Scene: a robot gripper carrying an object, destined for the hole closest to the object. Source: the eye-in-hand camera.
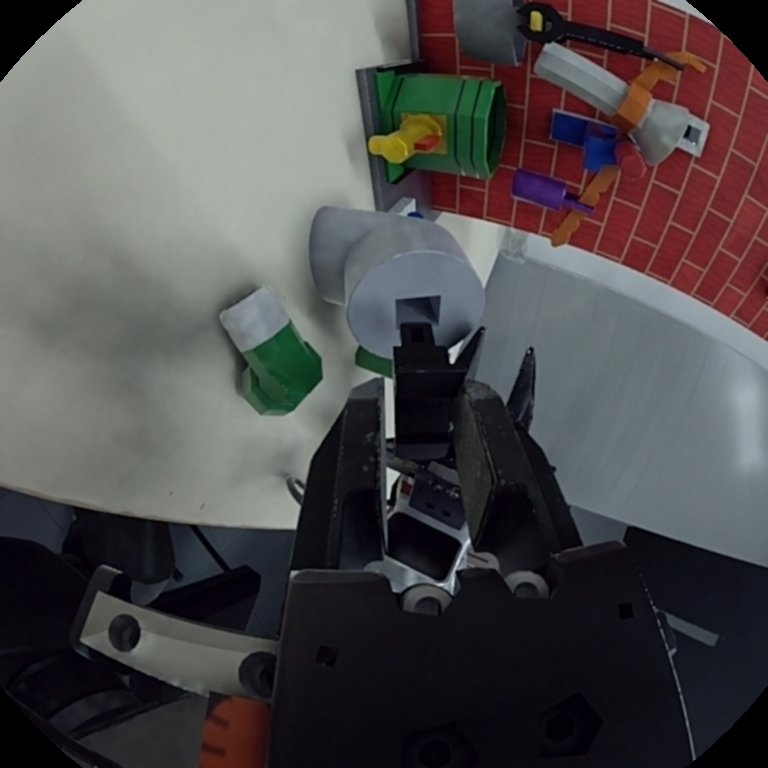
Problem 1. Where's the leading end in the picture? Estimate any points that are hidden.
(414, 329)
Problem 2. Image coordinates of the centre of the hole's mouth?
(418, 313)
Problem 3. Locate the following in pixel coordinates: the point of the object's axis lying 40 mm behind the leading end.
(424, 413)
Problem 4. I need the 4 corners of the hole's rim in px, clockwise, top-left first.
(395, 299), (441, 295), (438, 325), (396, 330)
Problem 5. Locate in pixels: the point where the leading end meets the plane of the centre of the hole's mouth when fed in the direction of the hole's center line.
(408, 305)
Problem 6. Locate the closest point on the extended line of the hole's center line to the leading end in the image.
(425, 337)
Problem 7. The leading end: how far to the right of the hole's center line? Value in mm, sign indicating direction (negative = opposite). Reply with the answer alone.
-3.2
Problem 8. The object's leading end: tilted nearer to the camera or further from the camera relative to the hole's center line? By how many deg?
further, 5°
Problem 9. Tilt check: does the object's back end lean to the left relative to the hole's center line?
yes
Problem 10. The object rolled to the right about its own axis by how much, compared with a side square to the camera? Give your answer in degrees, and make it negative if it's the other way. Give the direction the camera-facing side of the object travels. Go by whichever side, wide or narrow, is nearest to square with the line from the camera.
8
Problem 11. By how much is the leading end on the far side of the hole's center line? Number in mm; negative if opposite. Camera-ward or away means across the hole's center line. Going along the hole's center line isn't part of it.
-5.3
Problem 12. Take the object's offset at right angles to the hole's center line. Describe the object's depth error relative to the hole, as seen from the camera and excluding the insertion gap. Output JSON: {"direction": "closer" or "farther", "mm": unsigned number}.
{"direction": "closer", "mm": 5.3}
